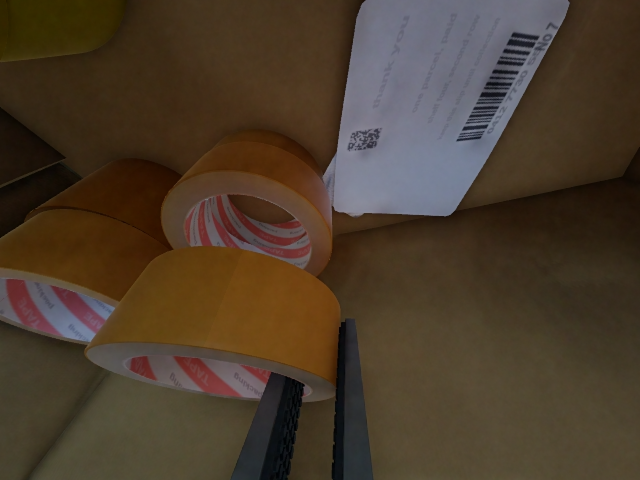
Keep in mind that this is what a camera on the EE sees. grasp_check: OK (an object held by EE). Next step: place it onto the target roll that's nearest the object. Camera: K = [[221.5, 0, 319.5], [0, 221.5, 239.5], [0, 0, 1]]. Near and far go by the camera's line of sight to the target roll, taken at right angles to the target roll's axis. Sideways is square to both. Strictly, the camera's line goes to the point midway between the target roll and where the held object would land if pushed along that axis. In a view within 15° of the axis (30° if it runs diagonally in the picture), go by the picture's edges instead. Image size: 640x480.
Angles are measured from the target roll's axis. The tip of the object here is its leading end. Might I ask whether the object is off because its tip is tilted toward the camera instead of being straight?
Yes
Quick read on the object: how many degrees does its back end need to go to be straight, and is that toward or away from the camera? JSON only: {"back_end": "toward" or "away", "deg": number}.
{"back_end": "toward", "deg": 3.6}
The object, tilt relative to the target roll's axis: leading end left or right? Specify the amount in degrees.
1.5° right
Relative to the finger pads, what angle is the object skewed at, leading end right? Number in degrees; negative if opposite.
-0.1
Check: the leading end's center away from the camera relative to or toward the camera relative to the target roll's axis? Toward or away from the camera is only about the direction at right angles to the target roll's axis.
away
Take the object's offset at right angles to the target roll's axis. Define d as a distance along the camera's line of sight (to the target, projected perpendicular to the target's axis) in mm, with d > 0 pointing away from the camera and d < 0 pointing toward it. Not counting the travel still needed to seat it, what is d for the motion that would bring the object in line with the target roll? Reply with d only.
-9
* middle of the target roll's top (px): [250, 246]
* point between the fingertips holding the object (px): [324, 339]
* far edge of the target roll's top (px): [238, 289]
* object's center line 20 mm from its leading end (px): [235, 345]
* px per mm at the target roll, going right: 1.7
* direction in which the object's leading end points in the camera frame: [0.07, -0.73, 0.68]
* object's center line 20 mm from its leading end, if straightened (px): [237, 344]
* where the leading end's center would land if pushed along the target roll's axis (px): [261, 258]
